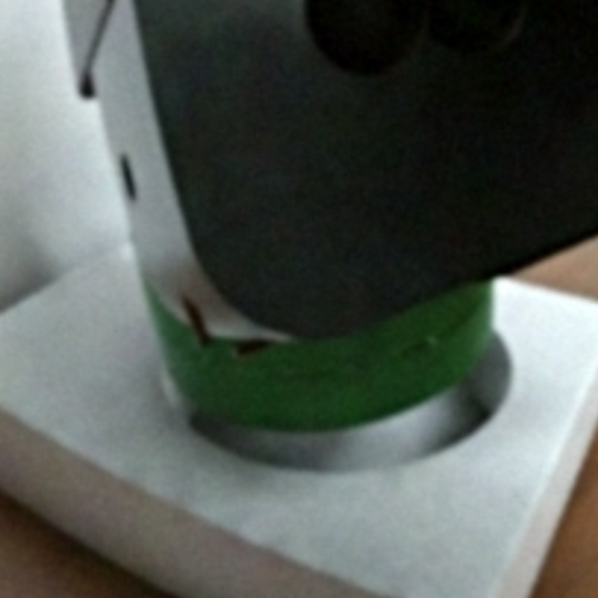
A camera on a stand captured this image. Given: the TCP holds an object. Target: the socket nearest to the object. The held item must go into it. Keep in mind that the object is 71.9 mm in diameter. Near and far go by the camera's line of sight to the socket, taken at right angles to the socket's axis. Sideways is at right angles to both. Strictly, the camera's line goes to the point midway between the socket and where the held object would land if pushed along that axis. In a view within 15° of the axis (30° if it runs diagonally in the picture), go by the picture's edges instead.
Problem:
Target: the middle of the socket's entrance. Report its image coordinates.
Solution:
[337, 353]
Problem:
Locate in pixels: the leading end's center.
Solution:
[324, 311]
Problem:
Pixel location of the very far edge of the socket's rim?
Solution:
[335, 272]
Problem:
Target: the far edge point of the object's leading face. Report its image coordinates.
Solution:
[324, 228]
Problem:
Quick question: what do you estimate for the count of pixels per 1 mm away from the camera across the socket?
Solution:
2.6
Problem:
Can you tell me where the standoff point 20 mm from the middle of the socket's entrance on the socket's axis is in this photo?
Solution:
[337, 266]
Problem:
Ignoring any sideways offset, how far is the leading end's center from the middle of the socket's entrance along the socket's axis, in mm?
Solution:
8.2 mm
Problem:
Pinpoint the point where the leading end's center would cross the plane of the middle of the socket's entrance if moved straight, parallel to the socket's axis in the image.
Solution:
[325, 345]
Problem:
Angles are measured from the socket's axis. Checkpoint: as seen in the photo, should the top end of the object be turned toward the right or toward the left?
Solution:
right
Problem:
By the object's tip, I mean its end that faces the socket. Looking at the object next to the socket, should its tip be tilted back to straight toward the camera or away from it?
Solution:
Its tip should be tilted back toward the camera.
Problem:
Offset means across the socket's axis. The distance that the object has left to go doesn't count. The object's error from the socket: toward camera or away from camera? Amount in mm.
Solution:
Away from camera, 3.1 mm.
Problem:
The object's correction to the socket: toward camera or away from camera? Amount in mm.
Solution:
Toward camera, 3.1 mm.
